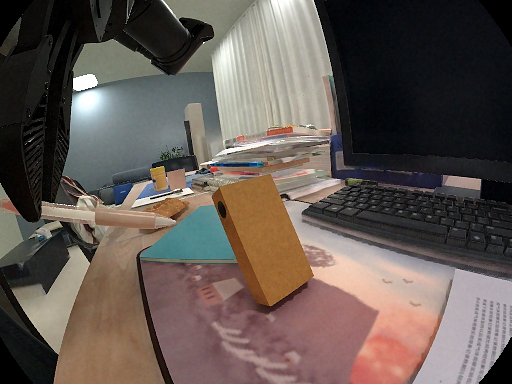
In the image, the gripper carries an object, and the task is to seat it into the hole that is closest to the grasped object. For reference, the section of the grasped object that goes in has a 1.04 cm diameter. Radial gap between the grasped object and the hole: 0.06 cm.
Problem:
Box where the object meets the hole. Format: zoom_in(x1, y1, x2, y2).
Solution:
zoom_in(80, 150, 260, 330)
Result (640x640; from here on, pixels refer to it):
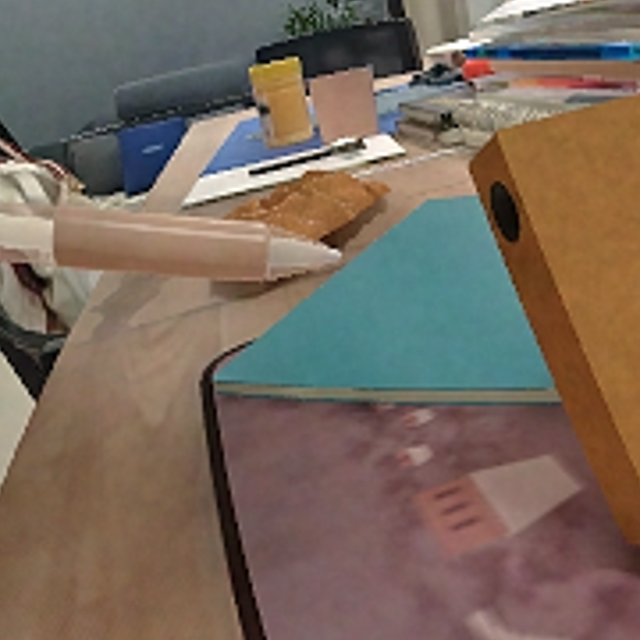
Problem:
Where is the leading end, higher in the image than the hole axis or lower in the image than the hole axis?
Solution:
Higher
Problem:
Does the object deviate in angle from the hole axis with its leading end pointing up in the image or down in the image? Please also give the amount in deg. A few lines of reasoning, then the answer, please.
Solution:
Leading end at (340, 255)
50 mm back along its center line: (63, 236)
If it were straight, that would be at (78, 336)
The difference has a component of 99.3 px up in the image
At about 6.08 px/mm, that's 99.3 / 6.08 = 16.3 mm
Its back end leans asin(16.3 / 50) = 19° that way, so its leading end points down in the image
Answer: Down, 19°
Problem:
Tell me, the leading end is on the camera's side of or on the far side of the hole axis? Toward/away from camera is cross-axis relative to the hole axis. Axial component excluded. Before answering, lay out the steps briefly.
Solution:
Leading end at (340, 255), hole at (504, 213)
Gap along the axis ≈ 35.2 mm
Pushed straight in, it lands at (511, 202)
Its miss has a component of 10.2 px towards the camera
Scale that way ≈ 1.97 px/mm
Offset = 10.2 / 1.97 = 5.2 mm
Answer: Camera's side
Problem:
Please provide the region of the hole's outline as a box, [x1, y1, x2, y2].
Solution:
[491, 185, 518, 239]
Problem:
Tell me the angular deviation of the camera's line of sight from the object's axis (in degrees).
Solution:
79°
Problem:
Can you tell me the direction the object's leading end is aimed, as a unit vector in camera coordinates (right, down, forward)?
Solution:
[0.83, 0.09, 0.54]
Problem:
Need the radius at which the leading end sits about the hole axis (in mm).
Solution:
5.4 mm
